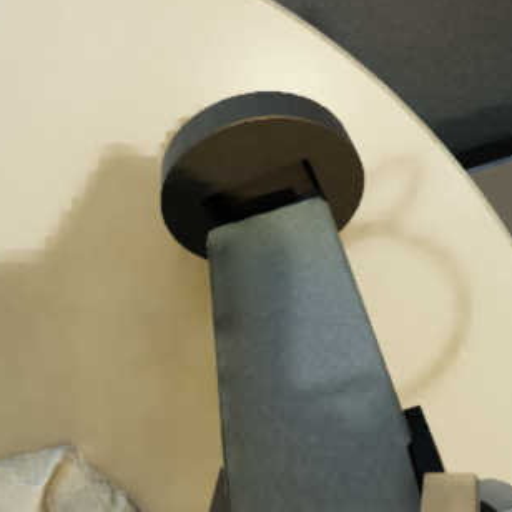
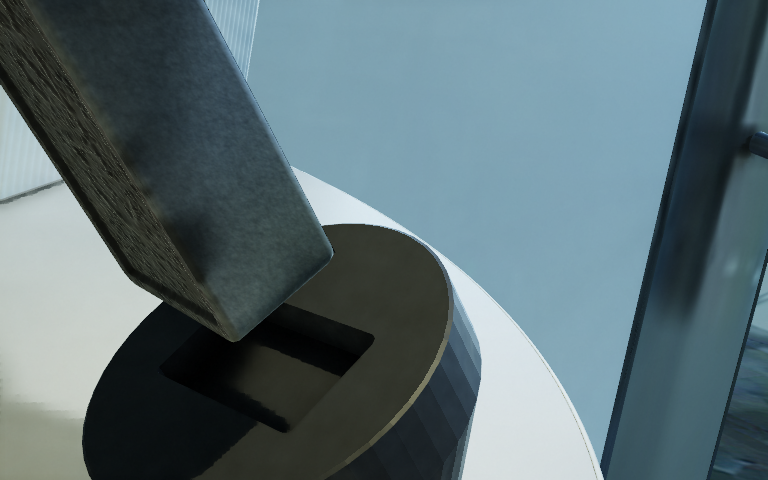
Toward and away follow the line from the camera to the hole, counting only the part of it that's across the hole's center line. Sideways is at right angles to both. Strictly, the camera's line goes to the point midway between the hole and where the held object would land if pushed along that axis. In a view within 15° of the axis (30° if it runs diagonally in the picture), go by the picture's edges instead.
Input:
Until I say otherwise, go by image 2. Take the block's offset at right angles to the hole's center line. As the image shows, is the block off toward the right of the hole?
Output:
Yes

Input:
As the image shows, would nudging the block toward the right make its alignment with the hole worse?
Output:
Yes

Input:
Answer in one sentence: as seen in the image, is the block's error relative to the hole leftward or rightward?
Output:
Its error is rightward.

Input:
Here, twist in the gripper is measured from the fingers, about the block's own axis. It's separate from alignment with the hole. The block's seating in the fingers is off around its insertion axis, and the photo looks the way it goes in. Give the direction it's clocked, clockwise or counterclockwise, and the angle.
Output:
clockwise, 5°

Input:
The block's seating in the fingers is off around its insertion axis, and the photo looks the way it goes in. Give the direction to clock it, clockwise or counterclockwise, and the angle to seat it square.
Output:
counterclockwise, 5°

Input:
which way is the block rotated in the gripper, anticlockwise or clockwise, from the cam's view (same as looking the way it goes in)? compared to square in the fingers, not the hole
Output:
clockwise

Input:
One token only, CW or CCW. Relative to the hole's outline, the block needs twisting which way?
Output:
CCW

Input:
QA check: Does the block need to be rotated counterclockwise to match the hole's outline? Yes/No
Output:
Yes
